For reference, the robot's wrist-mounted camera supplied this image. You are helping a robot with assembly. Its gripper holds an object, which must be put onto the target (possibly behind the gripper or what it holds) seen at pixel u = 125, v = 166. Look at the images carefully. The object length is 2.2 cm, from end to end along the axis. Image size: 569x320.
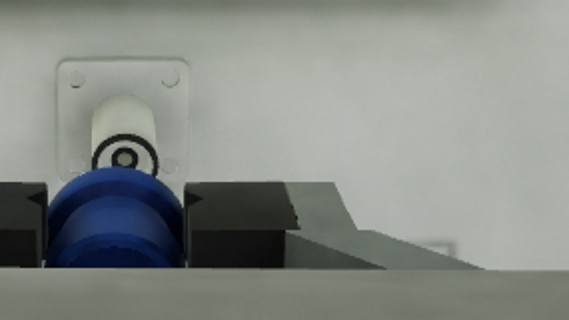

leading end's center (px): (115, 231)
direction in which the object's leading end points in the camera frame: [0.01, -0.33, 0.94]
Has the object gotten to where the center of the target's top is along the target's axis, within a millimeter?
no
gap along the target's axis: 32.6 mm
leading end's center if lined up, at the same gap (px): (130, 289)
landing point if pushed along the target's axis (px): (112, 117)
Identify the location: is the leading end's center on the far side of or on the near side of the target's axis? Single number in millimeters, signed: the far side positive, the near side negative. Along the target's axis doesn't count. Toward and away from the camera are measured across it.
-6.6
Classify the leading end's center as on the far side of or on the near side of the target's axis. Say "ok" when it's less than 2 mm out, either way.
near side
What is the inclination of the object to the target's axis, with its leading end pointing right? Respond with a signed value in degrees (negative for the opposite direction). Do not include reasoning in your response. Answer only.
1
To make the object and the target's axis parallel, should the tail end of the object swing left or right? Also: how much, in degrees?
1° right
